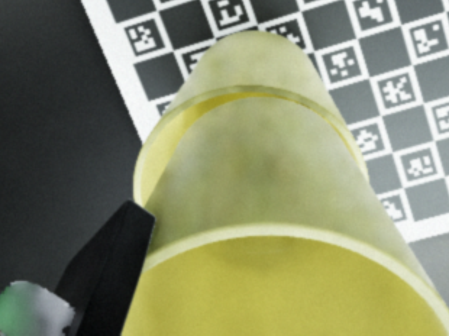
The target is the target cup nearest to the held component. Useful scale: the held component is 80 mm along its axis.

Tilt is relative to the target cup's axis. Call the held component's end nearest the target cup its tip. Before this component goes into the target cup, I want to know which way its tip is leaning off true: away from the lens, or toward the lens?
Away from the lens
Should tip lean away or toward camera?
toward
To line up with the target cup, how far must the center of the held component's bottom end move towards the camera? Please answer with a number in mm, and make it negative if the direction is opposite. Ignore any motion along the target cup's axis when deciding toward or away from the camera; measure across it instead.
-8.7
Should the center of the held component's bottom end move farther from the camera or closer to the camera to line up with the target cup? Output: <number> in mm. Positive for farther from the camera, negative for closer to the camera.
8.7
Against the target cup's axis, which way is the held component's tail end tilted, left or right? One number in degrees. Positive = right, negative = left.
1
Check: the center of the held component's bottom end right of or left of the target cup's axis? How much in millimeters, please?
right, 3.1 mm
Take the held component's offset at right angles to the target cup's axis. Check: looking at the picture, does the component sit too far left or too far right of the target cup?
Too far right
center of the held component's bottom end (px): (260, 179)
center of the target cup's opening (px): (250, 193)
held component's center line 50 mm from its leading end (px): (264, 291)
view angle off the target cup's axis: 34°
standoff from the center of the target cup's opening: 4.8 mm
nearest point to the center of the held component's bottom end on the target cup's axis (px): (250, 202)
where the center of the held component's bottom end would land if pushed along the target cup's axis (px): (260, 170)
